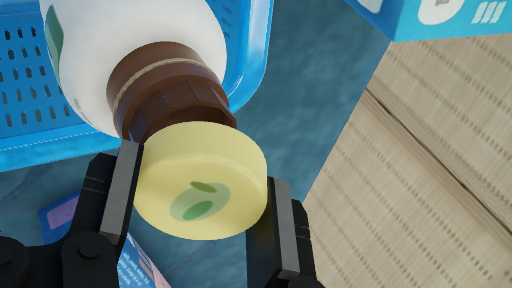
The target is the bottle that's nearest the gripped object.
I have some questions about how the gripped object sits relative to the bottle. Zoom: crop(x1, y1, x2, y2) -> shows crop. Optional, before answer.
crop(70, 60, 280, 270)
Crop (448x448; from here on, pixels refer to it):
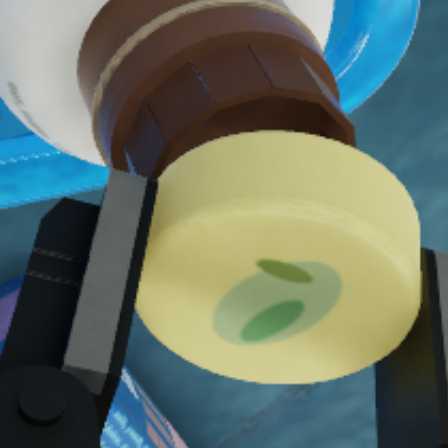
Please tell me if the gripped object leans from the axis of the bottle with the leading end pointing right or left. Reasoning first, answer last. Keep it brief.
Leading end at [283, 225]
10 mm back along its center line: [278, 277]
If it were straight, that would be at [308, 270]
The difference has a component of 29.4 px left
At about 7.12 px/mm, that's 29.4 / 7.12 = 4.1 mm
Its tail end leans asin(4.1 / 10) = 24° that way, so its leading end points right
Final answer: Right
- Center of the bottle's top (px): [255, 180]
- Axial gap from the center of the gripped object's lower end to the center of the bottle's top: 10.9 mm
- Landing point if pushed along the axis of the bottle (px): [258, 179]
